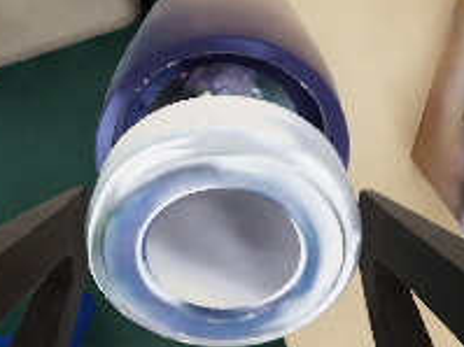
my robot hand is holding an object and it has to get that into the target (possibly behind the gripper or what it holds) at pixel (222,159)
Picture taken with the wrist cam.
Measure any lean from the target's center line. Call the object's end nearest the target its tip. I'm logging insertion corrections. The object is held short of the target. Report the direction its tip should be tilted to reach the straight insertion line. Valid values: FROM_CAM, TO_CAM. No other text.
FROM_CAM
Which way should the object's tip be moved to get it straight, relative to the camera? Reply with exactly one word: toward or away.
away
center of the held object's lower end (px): (223, 208)
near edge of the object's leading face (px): (223, 95)
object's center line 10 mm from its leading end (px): (223, 237)
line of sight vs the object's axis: 39°
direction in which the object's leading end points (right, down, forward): [0.00, -0.40, 0.92]
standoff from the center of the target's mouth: 24.0 mm
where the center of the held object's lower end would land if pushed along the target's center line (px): (223, 161)
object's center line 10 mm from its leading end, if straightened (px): (223, 233)
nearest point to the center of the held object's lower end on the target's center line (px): (222, 206)
